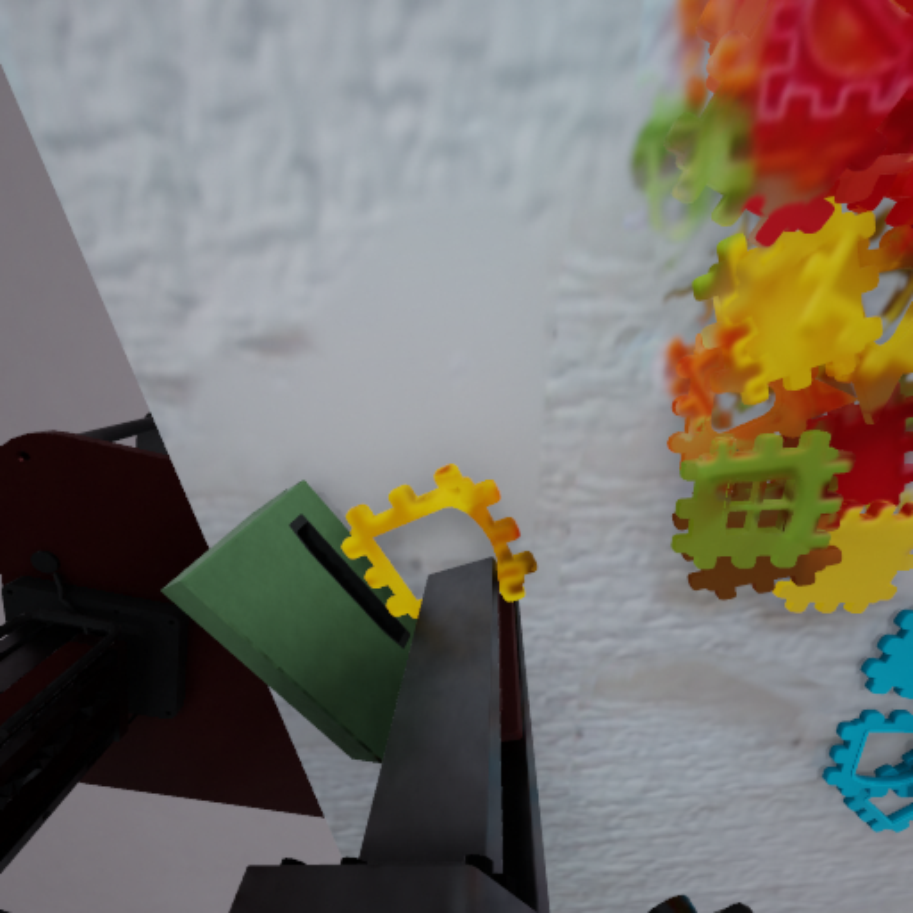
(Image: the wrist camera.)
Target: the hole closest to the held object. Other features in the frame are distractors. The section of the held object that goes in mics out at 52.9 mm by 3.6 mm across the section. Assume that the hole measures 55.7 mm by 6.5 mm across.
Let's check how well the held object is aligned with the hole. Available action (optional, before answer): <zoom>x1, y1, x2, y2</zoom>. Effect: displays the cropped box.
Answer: <zoom>200, 440, 520, 760</zoom>
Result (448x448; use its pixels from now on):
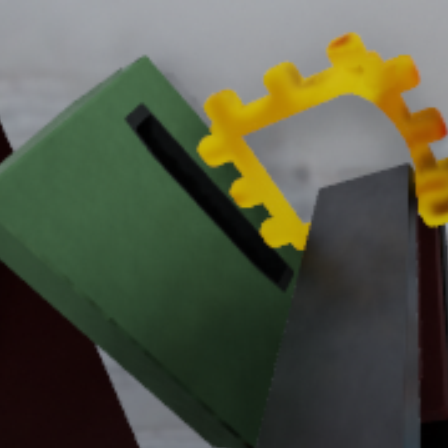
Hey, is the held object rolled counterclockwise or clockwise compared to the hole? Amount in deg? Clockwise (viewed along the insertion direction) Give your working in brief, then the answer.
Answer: Across its leading end, its midline runs from [195, 144] to [272, 244]
Matched to the hole, that would run from [196, 143] to [271, 246]
So it's rolled about 2° counterclockwise
So: Counterclockwise, 2 degrees
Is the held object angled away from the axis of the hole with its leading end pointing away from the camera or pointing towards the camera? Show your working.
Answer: If it were straight, the held object would be seen about 39° from end-on
It's seen about 57° from end-on
Its rear end leans 57 - 39 = 18° away from the camera, so its leading end points towards the camera
So: Towards
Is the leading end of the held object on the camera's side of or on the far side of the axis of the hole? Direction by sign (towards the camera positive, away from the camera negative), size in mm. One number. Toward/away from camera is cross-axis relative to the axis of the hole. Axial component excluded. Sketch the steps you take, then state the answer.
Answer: Leading end at [235, 197], hole at [215, 203]
Gap along the axis ≈ 8.5 mm
Pushed straight in, it lands at [214, 203]
Its miss has a component of 1.2 px towards the camera
Scale that way ≈ 3.4 px/mm
Offset = 1.2 / 3.4 = 0.4 mm
So: +0.4
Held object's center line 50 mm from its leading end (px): [425, 124]
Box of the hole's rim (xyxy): [136, 115, 285, 281]
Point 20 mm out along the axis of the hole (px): [269, 189]
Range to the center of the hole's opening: 13.5 cm
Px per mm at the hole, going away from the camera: 3.4
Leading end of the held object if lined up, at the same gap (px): [237, 198]
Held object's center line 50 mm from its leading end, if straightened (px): [404, 150]
